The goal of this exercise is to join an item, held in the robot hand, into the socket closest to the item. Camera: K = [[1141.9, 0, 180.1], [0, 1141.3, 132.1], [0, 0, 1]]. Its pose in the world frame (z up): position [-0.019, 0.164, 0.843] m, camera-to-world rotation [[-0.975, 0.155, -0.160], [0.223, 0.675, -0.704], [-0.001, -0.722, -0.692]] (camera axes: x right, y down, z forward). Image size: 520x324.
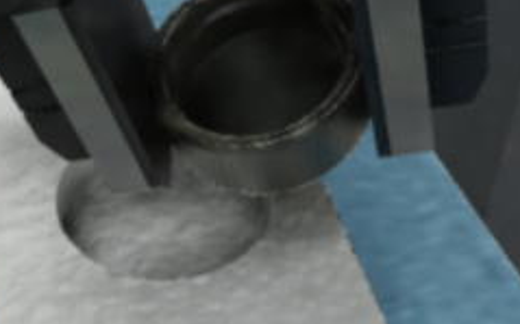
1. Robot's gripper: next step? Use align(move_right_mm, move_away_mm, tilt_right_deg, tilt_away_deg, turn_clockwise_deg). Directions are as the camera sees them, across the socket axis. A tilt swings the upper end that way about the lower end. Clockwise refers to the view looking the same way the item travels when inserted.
align(-13.4, -8.1, 14, 13, 0)
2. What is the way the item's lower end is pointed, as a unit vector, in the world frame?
[-0.28, -0.15, -0.95]
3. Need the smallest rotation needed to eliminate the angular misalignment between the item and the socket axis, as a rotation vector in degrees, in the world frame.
[9, -17, 0]
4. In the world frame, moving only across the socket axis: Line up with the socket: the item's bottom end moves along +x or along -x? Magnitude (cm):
+x, 1.51 cm
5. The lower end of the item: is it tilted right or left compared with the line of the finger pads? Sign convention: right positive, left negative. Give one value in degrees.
0
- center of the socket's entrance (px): [164, 194]
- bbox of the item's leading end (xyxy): [170, 27, 374, 198]
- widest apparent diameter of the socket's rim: 217 px
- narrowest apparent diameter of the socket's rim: 159 px
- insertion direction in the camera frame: [0.00, 0.72, 0.69]
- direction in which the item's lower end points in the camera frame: [0.25, 0.54, 0.81]
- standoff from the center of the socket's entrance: 0.83 cm
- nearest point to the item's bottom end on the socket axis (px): [163, 149]
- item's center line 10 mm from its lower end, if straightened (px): [274, 49]
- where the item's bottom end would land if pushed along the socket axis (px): [267, 154]
